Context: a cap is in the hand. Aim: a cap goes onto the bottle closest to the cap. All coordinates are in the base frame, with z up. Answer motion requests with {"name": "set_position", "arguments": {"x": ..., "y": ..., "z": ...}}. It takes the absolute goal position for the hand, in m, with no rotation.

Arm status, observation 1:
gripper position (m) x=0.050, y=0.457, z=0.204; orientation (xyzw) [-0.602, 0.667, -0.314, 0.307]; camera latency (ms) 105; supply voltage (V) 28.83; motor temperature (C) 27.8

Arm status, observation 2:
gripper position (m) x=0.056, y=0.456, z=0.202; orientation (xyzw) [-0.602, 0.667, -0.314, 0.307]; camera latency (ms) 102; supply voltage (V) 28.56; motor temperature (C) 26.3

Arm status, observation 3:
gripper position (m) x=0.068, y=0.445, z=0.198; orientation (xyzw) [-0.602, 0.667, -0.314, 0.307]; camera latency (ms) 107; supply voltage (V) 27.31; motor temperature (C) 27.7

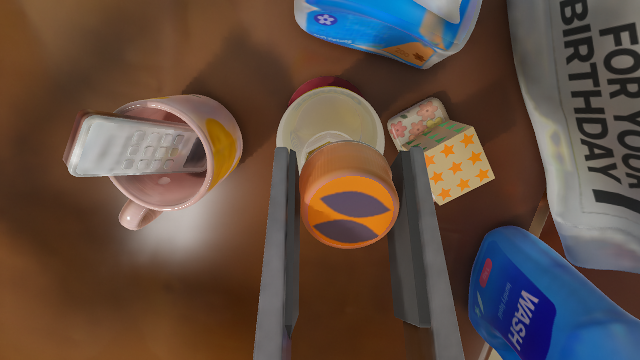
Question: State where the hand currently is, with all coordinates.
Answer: x=0.068, y=0.445, z=0.198
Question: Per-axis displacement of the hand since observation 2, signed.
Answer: x=0.012, y=-0.011, z=-0.004
